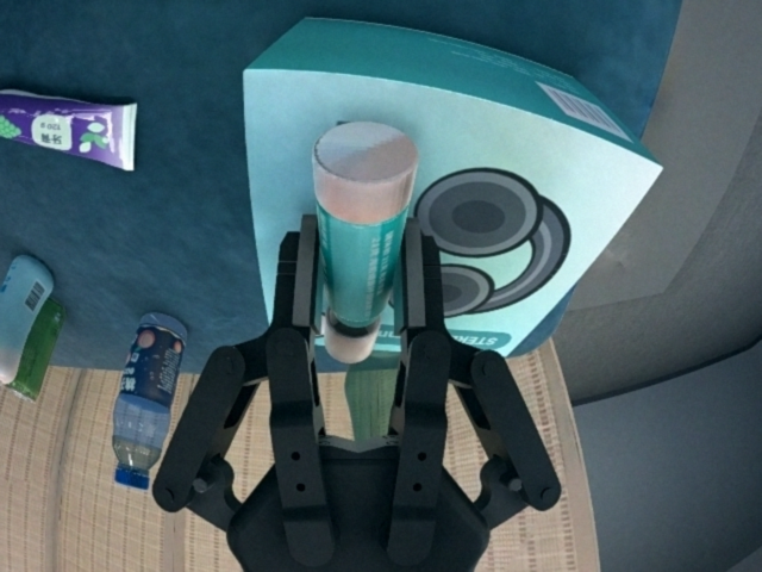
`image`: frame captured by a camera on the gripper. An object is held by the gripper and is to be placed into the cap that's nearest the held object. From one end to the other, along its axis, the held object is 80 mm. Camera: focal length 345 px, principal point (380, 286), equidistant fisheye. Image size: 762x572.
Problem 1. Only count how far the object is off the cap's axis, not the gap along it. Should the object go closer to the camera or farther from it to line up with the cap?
Farther

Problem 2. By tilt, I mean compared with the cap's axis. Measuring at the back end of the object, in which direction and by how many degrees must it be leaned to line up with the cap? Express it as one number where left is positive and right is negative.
-4°

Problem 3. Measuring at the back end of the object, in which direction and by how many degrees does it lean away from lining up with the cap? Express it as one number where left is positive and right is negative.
+4°

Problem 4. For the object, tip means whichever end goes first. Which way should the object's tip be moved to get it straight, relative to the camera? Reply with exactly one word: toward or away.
toward

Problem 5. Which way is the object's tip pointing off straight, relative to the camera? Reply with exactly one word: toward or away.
away

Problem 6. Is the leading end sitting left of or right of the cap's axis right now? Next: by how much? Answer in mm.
0.5 mm right

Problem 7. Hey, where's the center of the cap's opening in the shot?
(353, 315)

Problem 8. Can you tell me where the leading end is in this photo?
(357, 305)

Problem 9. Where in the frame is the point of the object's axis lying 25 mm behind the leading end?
(358, 272)

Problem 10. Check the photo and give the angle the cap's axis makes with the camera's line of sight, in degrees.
33

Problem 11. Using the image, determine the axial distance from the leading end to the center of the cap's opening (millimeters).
12.0

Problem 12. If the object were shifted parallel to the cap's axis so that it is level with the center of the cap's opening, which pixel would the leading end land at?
(354, 320)
